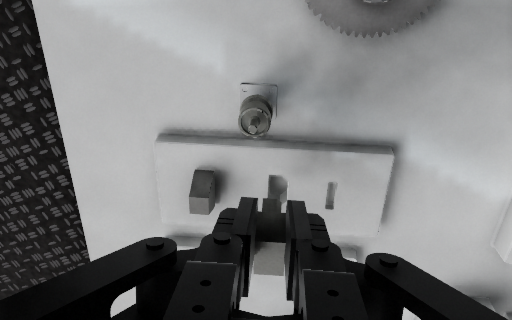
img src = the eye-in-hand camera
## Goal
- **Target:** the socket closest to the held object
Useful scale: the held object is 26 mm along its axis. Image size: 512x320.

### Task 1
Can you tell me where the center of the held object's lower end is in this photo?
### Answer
(271, 211)
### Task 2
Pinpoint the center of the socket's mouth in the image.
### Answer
(277, 191)
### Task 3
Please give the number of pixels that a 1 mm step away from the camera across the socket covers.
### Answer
1.7
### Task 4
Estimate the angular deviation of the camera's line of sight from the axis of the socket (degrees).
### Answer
33°
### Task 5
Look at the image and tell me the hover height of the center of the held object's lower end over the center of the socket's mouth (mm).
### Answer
25.4 mm
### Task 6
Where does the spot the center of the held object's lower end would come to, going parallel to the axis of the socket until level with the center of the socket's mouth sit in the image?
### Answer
(273, 182)
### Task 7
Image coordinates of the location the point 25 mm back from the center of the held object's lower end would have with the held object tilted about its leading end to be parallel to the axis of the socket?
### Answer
(269, 249)
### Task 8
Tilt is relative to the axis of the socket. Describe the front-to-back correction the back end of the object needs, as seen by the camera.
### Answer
Leaning toward the camera
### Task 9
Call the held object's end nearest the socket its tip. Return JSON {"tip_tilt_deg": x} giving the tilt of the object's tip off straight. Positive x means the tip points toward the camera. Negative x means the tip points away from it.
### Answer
{"tip_tilt_deg": 11}
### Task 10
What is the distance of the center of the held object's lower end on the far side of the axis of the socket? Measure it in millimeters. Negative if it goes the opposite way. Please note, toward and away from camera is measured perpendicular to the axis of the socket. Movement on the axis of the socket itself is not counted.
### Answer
-5.3
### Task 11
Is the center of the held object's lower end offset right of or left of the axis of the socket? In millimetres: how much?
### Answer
left, 2.4 mm
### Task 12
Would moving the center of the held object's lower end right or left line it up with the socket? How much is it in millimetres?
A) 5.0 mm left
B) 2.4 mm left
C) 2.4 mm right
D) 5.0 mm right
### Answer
C
